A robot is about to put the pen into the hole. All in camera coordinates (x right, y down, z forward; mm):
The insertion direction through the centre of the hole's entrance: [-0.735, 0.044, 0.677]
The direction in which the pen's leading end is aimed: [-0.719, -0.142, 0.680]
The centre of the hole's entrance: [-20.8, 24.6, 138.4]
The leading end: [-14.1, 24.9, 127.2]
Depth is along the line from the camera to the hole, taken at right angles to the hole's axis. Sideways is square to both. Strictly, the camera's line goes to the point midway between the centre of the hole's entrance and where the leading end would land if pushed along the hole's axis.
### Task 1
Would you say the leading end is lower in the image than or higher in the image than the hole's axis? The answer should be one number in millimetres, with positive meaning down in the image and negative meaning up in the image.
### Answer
1.7
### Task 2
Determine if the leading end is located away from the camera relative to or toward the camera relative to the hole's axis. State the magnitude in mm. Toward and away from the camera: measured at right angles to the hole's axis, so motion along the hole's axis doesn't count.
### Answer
Toward, 3.4 mm
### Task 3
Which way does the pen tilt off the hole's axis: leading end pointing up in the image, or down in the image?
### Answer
Up
